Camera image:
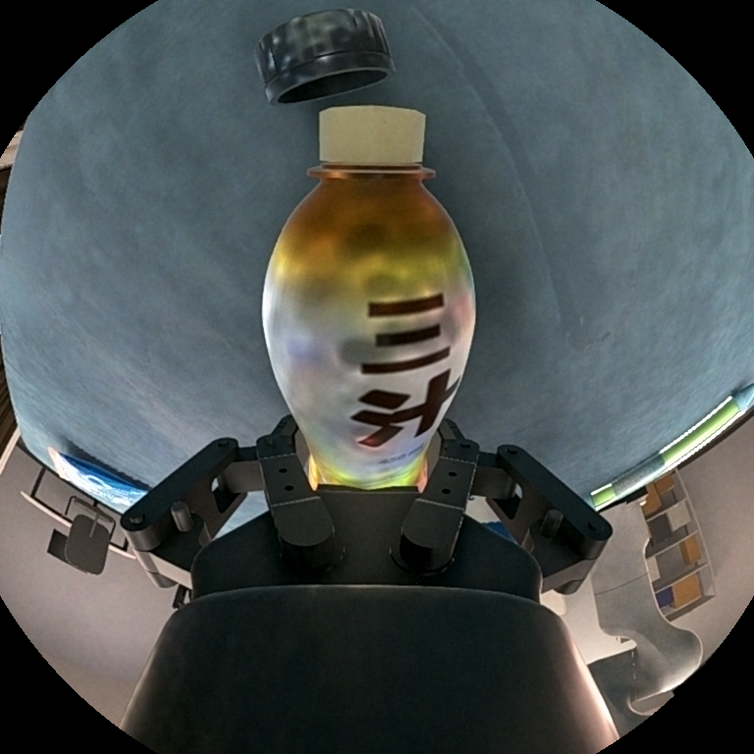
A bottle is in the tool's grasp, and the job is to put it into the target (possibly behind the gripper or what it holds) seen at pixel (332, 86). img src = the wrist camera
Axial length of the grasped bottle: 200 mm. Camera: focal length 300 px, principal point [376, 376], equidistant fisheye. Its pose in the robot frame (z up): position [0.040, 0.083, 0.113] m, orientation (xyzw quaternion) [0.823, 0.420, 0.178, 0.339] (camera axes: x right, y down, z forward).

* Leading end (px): [372, 110]
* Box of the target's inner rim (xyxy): [277, 69, 387, 103]
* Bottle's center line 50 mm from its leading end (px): [369, 284]
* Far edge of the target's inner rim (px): [336, 94]
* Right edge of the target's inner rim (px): [388, 75]
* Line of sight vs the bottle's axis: 83.9°
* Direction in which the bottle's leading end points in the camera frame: [0.03, -0.71, -0.70]
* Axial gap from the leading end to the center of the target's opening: 9 mm
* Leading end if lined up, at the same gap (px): [340, 117]
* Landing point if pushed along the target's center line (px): [364, 78]
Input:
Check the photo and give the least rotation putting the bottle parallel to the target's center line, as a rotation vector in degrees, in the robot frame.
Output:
[0, 0, 14]
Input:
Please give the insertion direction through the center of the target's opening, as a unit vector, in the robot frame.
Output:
[-0.92, 0.40, 0.00]
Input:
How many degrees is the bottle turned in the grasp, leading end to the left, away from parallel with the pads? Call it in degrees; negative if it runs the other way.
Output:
0.8
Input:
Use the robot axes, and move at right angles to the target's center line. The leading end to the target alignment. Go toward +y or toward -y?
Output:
-y
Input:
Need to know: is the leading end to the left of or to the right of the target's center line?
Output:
Right
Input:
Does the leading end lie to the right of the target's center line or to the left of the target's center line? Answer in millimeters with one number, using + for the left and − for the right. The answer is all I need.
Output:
-8
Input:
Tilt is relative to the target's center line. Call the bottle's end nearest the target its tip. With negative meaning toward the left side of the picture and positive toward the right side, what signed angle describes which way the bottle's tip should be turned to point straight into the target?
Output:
-13.5°
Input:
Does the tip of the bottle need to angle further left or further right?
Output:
Further left
